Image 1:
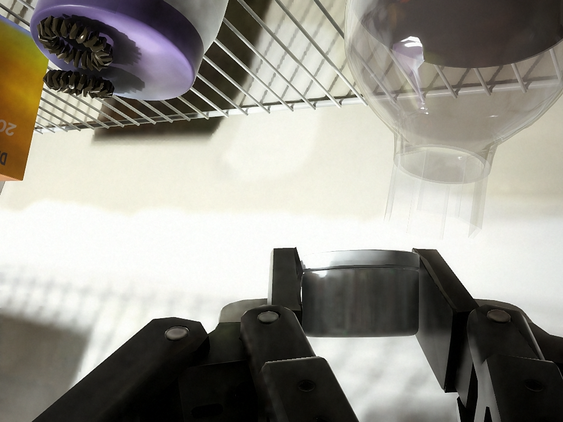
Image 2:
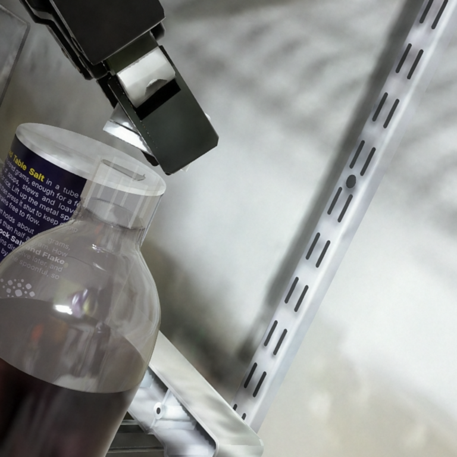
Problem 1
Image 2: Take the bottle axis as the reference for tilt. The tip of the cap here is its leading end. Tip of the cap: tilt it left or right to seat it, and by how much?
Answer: Right by 4°

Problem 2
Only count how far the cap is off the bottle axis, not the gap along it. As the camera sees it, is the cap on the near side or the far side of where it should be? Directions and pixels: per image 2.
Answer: the near side

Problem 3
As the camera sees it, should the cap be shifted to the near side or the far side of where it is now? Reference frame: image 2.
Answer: the far side

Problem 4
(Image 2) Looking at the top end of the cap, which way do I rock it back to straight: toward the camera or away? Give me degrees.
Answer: Toward the camera, 14°

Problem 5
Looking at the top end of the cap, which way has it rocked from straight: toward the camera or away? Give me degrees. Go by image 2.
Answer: Away from the camera, 14°

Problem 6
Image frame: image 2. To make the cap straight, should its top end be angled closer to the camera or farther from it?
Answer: It should be angled closer to the camera.
